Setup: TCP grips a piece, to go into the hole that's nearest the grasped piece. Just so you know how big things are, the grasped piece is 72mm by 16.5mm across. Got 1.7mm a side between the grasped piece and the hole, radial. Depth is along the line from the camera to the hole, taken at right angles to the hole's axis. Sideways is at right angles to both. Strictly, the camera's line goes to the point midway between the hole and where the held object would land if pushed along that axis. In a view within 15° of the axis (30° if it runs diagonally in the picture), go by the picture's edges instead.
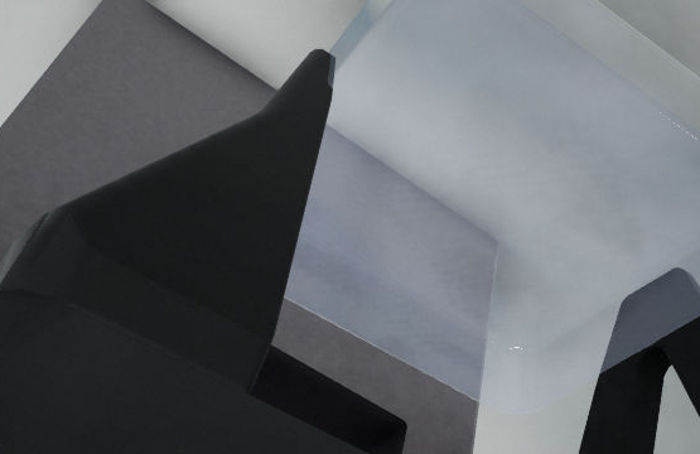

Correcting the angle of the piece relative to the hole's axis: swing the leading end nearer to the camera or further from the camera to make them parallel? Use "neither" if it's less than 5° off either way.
neither

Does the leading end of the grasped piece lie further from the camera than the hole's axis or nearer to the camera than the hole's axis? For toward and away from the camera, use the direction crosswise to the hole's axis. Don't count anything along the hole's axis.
Further

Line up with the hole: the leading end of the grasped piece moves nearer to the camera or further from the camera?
Nearer

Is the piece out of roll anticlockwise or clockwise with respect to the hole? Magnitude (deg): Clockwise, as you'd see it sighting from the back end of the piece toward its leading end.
Anticlockwise, 1°
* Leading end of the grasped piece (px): (375, 311)
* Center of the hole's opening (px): (249, 379)
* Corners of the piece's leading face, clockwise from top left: (239, 197), (510, 351), (504, 418), (212, 262)
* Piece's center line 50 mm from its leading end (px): (548, 162)
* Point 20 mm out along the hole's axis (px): (301, 336)
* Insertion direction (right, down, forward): [-0.59, 0.50, 0.64]
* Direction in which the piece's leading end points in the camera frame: [-0.55, 0.52, 0.65]
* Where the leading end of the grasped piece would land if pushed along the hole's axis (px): (306, 364)
